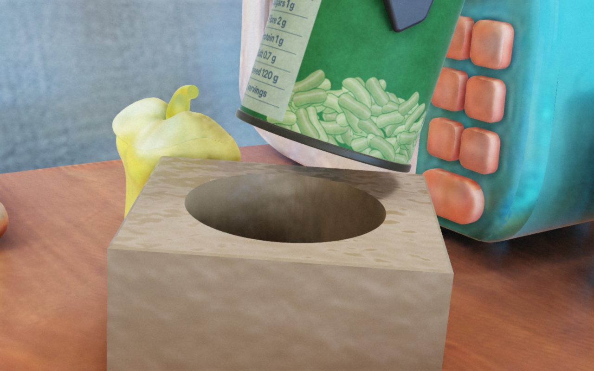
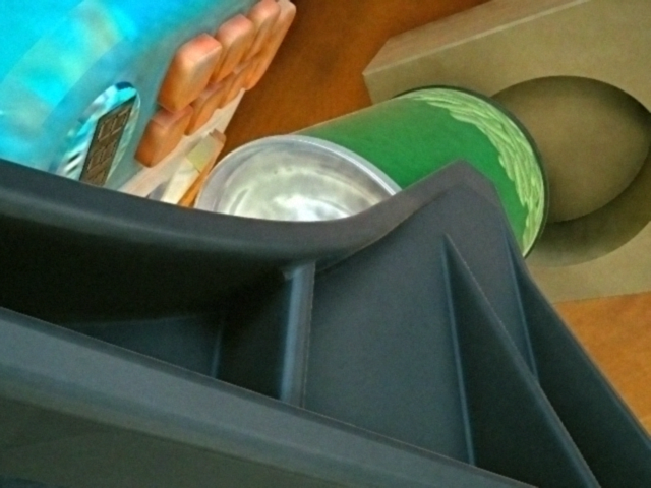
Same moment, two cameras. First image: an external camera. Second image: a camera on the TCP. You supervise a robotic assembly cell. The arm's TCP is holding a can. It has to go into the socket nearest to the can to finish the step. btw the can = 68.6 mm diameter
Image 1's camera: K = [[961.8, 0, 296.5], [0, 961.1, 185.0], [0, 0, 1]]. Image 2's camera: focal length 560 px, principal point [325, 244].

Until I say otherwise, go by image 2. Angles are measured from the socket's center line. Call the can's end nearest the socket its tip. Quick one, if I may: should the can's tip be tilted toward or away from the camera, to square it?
Toward

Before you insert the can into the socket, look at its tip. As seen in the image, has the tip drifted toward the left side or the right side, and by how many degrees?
The right side, 15 degrees

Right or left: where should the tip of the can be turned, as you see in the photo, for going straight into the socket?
left

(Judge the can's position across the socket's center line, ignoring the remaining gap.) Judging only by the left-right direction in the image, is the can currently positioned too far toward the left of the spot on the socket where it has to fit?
Yes

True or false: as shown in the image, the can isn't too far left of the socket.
False

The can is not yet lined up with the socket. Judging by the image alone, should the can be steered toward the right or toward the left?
Toward the right
